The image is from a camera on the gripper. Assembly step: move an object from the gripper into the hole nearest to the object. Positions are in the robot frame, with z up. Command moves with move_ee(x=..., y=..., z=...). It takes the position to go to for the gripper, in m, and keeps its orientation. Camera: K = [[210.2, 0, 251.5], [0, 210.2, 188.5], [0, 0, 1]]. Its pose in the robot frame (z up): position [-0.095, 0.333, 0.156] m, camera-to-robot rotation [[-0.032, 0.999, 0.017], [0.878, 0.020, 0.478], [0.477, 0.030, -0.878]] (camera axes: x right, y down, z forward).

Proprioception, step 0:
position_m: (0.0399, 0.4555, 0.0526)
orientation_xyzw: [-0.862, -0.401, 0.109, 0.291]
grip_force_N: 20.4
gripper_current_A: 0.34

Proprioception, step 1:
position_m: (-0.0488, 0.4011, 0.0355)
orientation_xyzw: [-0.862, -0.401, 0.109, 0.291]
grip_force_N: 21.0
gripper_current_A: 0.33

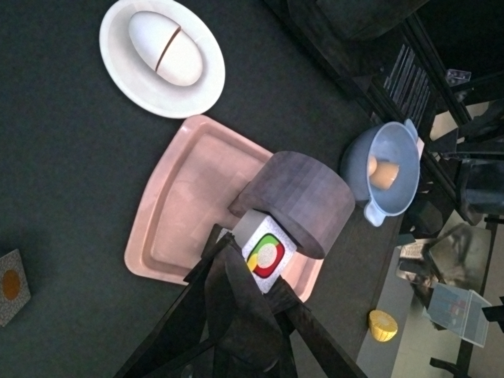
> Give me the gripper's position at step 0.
(0.0399, 0.4555, 0.0526)
